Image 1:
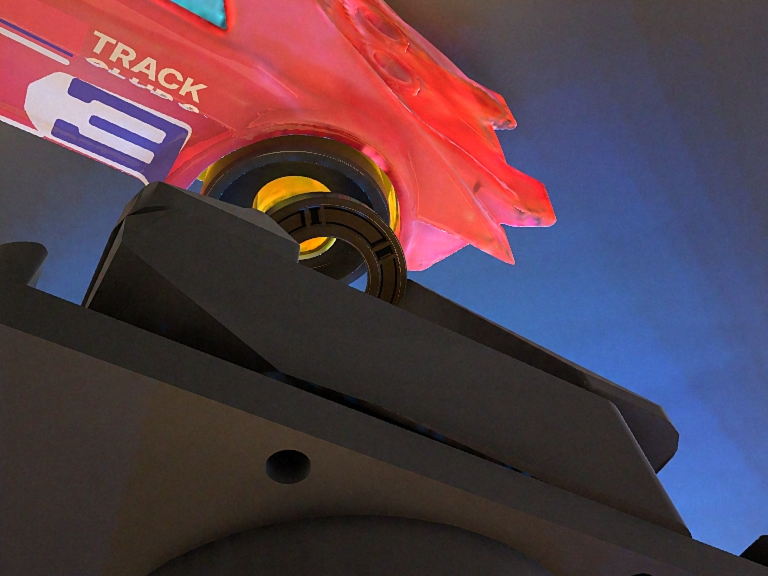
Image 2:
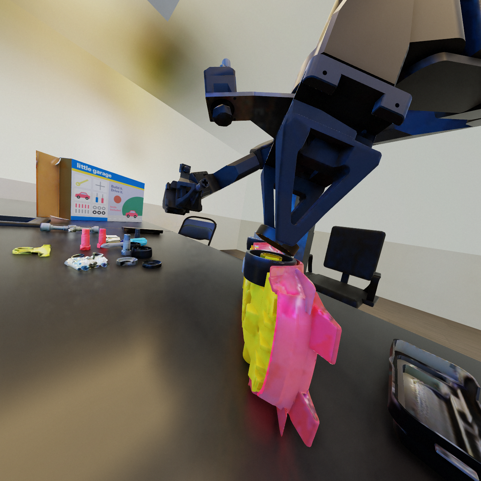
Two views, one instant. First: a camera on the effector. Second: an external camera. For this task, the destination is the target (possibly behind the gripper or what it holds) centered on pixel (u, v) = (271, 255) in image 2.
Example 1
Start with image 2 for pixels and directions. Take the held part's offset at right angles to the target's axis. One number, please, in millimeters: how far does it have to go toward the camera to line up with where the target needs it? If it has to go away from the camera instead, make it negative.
-6 mm
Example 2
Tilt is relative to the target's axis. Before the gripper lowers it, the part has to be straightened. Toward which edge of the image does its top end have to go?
Left
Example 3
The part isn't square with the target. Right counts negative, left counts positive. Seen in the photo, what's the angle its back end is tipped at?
-21.8°
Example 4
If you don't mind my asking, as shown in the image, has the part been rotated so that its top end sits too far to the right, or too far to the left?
Its top end sits 21.8° too far to the right.
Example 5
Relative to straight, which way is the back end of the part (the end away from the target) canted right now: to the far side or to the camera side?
Far side
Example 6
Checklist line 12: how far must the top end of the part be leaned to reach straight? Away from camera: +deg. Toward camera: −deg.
-13.7°
